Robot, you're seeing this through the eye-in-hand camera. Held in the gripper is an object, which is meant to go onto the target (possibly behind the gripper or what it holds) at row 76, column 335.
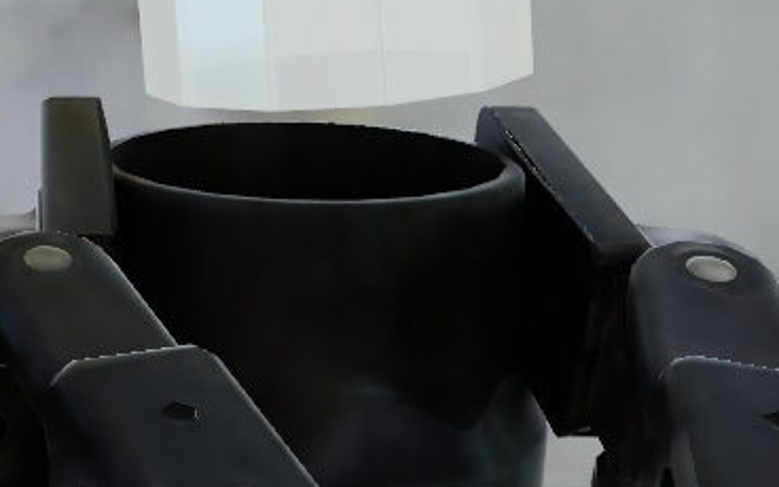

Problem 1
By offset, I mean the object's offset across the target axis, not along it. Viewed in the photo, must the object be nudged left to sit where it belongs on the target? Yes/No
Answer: No
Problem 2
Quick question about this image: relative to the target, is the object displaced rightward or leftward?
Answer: It's displaced leftward.
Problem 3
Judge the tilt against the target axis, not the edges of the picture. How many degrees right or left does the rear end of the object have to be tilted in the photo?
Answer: 5° right.
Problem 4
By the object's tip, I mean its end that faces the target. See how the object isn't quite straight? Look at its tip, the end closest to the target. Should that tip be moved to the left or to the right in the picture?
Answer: Left
